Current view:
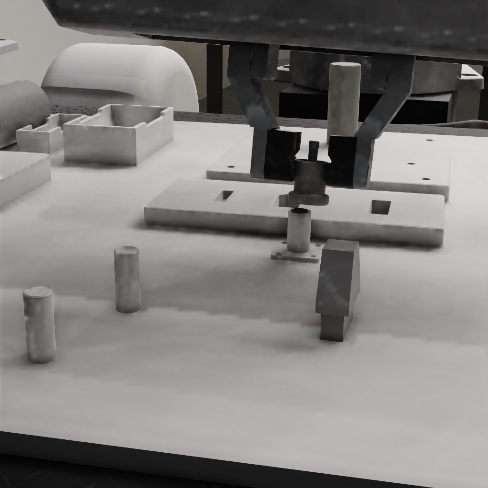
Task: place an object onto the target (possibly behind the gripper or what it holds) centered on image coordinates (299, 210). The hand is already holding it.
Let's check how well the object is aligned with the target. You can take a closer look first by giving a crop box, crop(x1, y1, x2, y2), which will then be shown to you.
crop(250, 130, 370, 250)
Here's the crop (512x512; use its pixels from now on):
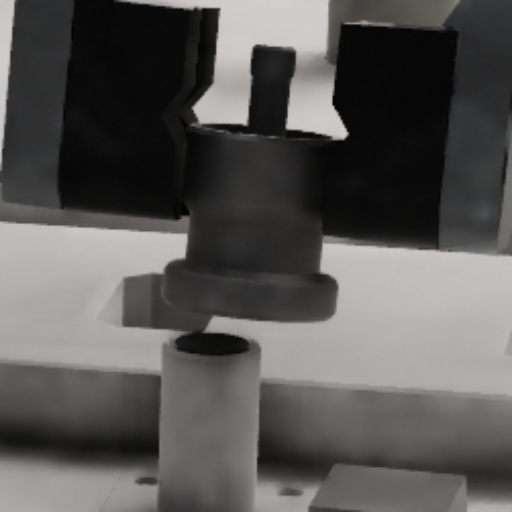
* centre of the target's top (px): [211, 342]
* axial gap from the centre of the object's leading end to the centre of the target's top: 2.9 mm
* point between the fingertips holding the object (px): [255, 239]
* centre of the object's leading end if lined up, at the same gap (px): [213, 309]
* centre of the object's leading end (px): [247, 310]

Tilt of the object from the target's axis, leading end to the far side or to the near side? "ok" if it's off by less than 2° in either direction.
near side

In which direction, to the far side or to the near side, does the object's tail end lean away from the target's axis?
far side
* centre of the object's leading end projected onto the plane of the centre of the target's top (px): [246, 343]
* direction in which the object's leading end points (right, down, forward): [-0.09, 0.98, 0.17]
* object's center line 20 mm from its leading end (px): [272, 71]
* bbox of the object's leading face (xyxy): [160, 297, 335, 323]

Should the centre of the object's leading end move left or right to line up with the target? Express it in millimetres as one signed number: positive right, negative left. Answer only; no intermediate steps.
-2.9

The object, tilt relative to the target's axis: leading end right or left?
left
